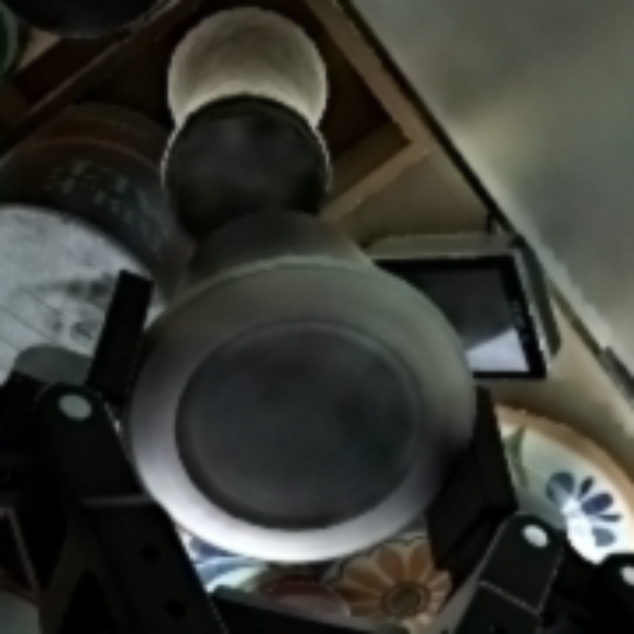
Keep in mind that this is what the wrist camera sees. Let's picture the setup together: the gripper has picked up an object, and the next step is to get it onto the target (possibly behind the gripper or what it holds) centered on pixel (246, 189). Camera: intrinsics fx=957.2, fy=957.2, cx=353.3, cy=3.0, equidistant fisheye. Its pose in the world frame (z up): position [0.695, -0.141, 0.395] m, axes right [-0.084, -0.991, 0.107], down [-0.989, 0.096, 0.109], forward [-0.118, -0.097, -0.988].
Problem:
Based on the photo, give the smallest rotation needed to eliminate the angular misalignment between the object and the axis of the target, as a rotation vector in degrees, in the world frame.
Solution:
[-2, -2, 0]
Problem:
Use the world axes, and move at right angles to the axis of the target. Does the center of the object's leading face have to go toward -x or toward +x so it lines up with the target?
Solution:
+x
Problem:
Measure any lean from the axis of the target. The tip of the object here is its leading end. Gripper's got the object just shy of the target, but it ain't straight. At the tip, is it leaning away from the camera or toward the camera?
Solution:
Away
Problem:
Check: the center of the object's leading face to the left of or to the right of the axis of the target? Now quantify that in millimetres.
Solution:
Right, 6.7 mm
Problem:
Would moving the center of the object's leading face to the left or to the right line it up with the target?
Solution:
Left
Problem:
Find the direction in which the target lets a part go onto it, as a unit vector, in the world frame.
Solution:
[0.00, 0.00, -1.00]
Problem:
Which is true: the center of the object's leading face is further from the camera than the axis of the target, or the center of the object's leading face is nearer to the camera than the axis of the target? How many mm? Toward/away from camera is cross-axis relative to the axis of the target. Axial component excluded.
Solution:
Further, 18.8 mm
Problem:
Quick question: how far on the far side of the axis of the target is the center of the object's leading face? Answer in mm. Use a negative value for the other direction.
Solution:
18.8
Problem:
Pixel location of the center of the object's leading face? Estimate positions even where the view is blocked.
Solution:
[277, 305]
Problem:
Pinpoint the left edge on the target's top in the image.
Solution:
[164, 191]
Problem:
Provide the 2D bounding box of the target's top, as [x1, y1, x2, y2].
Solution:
[165, 110, 327, 265]
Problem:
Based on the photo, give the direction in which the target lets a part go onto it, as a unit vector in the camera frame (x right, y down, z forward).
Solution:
[-0.11, -0.11, 0.99]
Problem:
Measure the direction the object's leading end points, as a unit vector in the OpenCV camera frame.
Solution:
[-0.14, -0.07, 0.99]
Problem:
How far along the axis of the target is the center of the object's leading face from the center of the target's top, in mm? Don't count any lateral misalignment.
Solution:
Unclear at this size: probably 19 to 46 mm. A closer look would settle it.
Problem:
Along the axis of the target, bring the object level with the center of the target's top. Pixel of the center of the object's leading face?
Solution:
[273, 254]
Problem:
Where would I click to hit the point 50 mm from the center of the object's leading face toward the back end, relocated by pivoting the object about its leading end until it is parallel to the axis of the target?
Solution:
[286, 410]
